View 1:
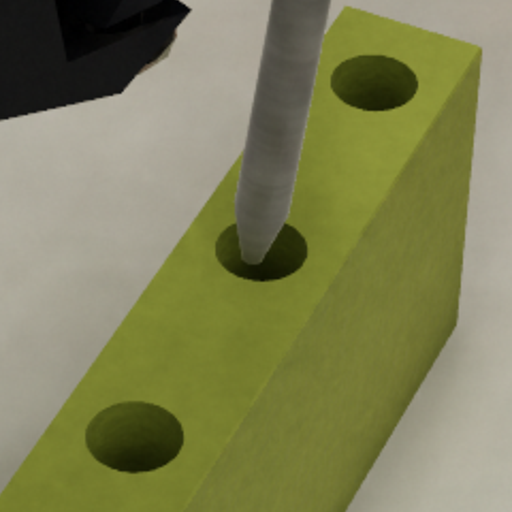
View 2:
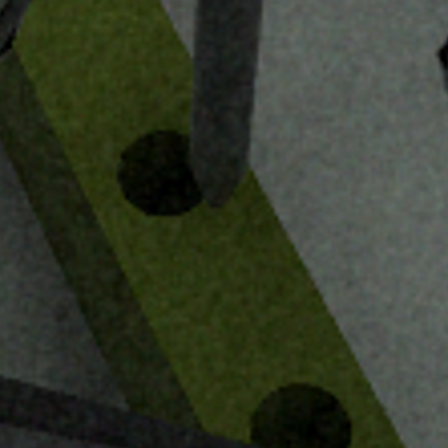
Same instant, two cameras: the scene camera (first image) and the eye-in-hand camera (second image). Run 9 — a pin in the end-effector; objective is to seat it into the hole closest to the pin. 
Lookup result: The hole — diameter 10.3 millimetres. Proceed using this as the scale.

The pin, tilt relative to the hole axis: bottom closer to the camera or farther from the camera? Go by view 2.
closer

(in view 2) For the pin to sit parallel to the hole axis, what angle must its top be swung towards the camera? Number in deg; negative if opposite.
9

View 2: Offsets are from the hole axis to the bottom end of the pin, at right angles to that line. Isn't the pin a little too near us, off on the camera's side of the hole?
Yes
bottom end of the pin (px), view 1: (251, 260)
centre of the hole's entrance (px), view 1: (261, 249)
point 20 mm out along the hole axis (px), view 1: (266, 112)
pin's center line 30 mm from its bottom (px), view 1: (295, 31)
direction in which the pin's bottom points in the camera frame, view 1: [-0.15, 0.81, 0.57]
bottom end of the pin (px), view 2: (216, 202)
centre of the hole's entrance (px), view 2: (164, 173)
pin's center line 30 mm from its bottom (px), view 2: (229, 9)
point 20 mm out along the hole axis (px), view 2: (166, 81)
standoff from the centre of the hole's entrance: 6 mm
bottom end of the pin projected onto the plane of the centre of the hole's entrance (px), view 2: (214, 225)
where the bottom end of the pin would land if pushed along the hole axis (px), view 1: (250, 298)
